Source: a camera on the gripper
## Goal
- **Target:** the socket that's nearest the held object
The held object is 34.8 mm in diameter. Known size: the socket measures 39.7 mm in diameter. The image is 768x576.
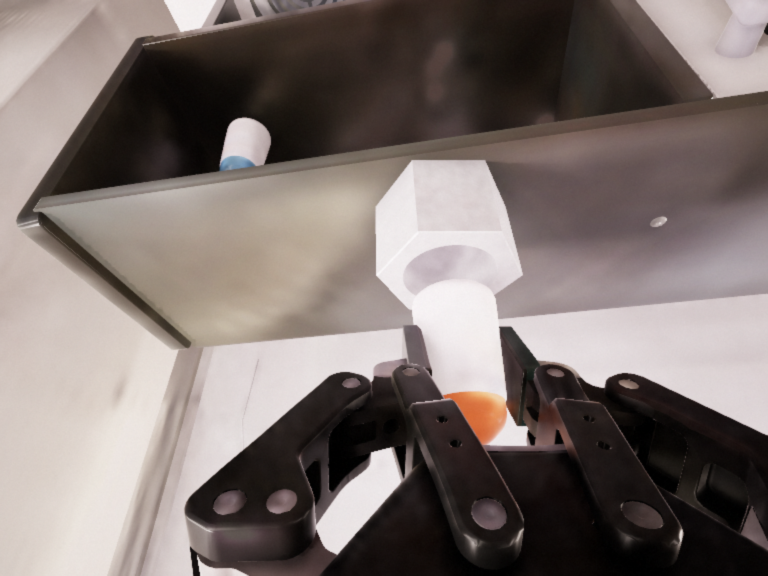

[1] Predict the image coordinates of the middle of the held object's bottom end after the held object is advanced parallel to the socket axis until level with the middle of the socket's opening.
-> [450, 285]
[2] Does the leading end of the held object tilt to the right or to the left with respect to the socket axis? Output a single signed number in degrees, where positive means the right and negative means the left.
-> 0
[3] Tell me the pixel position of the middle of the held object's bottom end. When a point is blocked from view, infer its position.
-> [452, 299]
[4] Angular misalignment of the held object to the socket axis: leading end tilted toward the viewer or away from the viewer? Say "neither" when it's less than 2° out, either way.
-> neither
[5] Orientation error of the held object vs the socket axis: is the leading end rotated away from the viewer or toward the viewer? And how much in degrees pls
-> 1° toward
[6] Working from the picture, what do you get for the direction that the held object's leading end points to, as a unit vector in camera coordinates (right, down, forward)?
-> [-0.01, -0.83, 0.56]
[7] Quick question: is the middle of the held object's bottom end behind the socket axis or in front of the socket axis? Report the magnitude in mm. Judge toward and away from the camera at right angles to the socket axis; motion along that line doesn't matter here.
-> 7 mm behind
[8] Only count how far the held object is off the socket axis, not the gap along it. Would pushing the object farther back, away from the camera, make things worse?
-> Yes
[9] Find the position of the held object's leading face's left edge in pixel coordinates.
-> [413, 304]
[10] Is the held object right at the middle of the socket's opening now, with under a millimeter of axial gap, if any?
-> no
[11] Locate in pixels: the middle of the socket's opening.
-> [449, 275]
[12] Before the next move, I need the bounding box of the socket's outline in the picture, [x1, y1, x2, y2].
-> [402, 244, 497, 301]
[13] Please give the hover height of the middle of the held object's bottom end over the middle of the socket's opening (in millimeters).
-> 7
